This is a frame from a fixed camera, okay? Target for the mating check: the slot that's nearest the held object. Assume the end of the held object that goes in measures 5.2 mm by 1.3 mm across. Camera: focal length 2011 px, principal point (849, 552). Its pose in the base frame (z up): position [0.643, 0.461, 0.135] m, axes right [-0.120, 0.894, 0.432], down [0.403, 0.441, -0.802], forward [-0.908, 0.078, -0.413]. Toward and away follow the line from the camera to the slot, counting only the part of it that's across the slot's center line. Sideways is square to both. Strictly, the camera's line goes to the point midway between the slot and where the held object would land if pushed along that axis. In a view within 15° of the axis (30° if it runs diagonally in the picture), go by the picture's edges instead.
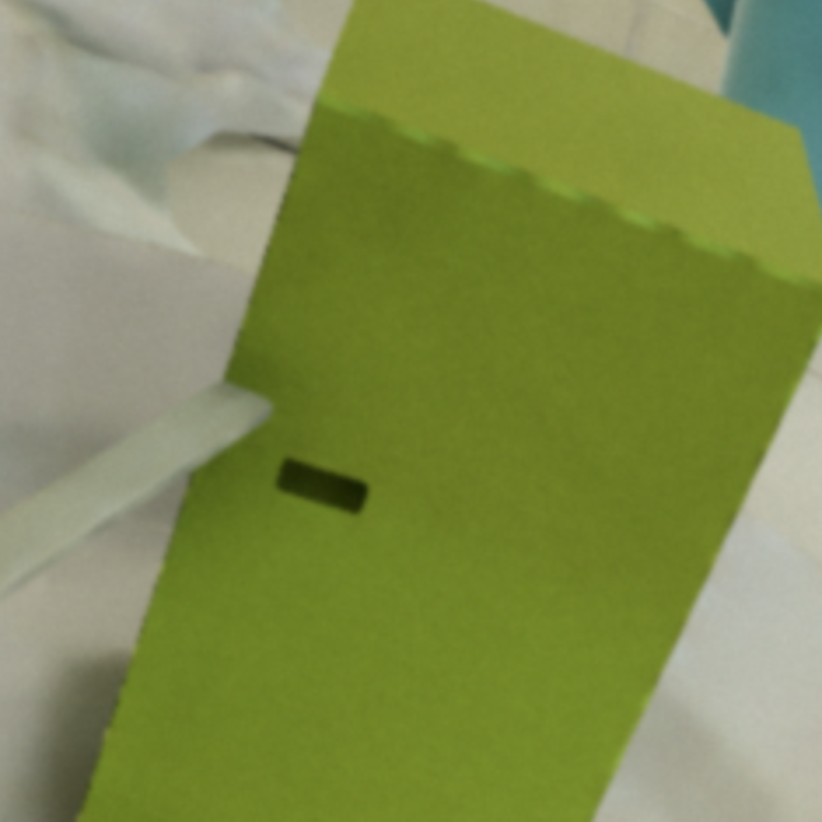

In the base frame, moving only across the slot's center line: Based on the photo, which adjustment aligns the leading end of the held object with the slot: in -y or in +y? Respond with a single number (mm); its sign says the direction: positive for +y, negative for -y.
7
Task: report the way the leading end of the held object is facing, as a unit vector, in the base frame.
[-1.00, 0.08, 0.00]
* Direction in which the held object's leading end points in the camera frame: [0.19, -0.36, 0.91]
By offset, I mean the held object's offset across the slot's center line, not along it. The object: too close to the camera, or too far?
Too close
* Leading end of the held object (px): (246, 397)
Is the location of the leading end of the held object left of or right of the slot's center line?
Left
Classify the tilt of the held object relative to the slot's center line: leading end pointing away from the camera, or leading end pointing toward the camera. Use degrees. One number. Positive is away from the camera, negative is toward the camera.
2
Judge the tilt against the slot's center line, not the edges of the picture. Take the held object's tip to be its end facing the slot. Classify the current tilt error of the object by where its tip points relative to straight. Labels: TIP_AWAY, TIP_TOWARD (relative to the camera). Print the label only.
TIP_AWAY
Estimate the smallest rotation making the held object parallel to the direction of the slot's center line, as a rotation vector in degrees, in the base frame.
[0, 0, 19]
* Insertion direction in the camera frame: [-0.11, -0.50, 0.86]
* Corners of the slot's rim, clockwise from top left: (284, 456), (371, 484), (359, 515), (273, 488)
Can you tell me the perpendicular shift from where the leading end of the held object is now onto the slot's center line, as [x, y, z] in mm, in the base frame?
[-1.9, 7.4, -5.8]
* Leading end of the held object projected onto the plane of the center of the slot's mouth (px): (248, 390)
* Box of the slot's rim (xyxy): [273, 456, 371, 515]
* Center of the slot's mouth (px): (322, 486)
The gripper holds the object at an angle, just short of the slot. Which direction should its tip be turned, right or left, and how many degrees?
Left, 19 degrees
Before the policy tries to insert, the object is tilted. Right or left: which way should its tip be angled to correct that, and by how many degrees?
Left, 19 degrees
